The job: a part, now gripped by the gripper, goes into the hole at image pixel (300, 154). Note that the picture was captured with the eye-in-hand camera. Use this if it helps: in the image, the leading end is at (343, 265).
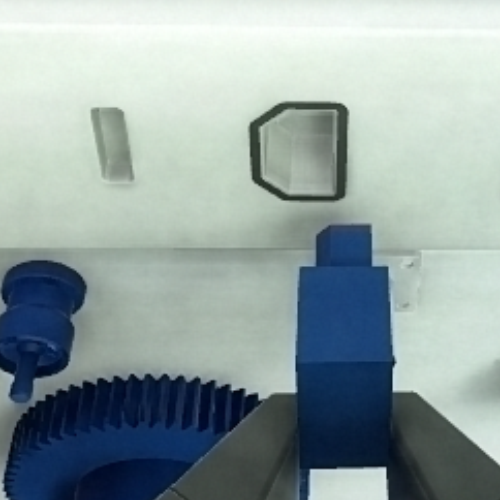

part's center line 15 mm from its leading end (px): (344, 347)
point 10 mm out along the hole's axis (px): (298, 210)
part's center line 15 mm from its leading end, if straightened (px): (343, 358)
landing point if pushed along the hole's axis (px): (343, 208)

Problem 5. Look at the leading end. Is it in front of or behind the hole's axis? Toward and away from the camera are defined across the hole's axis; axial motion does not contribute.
behind

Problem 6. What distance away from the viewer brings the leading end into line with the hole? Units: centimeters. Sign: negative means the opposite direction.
-1.3

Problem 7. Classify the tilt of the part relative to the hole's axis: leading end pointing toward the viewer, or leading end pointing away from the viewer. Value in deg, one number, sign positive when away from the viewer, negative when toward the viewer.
+10

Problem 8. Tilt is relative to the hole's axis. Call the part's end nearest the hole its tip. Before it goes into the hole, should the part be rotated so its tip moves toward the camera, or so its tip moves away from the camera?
It should be rotated so its tip moves toward the camera.

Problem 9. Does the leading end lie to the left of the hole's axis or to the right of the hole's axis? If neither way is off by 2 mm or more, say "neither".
right

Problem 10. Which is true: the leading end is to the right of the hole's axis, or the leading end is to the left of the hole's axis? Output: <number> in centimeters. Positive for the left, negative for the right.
-0.7
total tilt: 10°
